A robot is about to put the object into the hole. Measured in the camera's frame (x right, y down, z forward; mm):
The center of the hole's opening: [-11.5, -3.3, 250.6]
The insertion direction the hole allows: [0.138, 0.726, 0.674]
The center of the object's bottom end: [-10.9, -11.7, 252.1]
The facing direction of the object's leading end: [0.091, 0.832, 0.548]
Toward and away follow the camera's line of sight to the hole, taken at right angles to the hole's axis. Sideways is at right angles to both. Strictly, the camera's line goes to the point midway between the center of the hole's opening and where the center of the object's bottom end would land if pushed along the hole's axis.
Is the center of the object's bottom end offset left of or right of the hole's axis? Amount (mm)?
Right, 2 mm

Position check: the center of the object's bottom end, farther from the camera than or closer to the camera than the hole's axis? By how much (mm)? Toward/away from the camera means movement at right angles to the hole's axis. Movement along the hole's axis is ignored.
Farther, 6 mm

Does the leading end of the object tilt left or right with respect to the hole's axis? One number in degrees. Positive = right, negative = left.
-4

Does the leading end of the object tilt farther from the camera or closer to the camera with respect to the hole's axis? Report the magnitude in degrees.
Closer, 9 degrees
